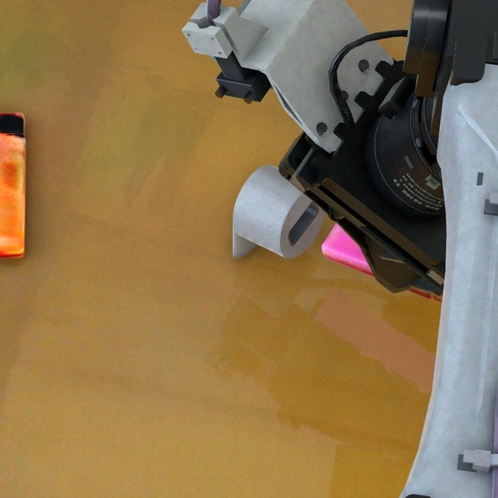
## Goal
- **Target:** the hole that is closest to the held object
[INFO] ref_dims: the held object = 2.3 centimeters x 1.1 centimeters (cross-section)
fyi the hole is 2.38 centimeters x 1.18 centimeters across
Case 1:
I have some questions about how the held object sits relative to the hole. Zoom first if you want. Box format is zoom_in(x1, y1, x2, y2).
zoom_in(270, 160, 390, 280)
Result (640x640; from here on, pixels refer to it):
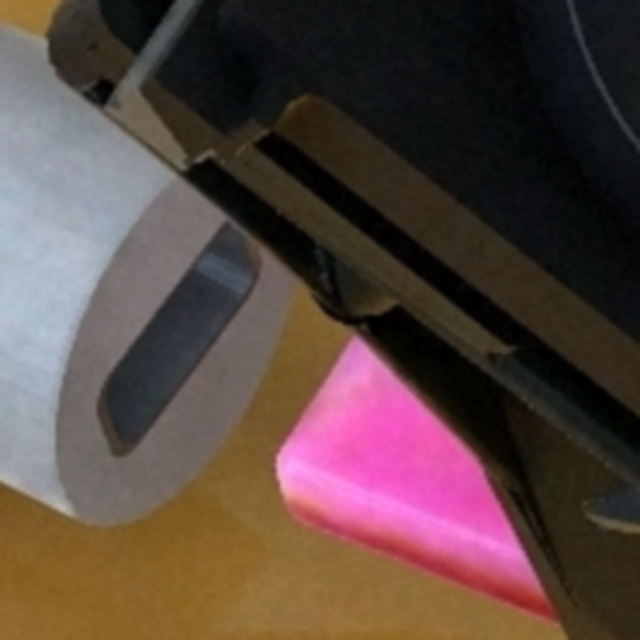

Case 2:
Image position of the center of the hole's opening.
(179, 334)

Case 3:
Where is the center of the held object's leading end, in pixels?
(326, 403)

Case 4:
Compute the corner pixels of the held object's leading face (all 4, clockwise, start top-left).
(374, 288), (389, 346), (279, 517), (263, 460)

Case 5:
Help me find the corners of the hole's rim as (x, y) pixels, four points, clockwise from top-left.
(235, 212), (258, 278), (124, 456), (99, 392)

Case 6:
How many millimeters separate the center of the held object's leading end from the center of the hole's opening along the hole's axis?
16.4 mm

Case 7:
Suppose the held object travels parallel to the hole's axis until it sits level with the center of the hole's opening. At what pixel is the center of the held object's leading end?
(193, 339)

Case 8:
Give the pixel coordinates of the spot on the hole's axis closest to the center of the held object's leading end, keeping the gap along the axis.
(313, 398)

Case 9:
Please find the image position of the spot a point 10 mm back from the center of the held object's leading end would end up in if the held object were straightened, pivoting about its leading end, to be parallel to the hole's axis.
(409, 442)

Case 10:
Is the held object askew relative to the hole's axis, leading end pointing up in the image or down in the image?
Down

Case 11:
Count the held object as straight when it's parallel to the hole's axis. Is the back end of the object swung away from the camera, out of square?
Yes

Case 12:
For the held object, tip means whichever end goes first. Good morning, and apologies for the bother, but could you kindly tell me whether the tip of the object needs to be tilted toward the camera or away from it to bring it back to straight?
Away

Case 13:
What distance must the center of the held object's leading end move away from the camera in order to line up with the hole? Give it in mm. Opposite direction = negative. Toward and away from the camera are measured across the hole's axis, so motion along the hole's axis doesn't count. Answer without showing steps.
-3.1

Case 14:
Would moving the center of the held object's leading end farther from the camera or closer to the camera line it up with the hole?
Closer

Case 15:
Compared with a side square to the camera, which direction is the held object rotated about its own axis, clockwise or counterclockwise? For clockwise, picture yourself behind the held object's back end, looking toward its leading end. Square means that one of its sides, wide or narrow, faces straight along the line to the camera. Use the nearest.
Clockwise
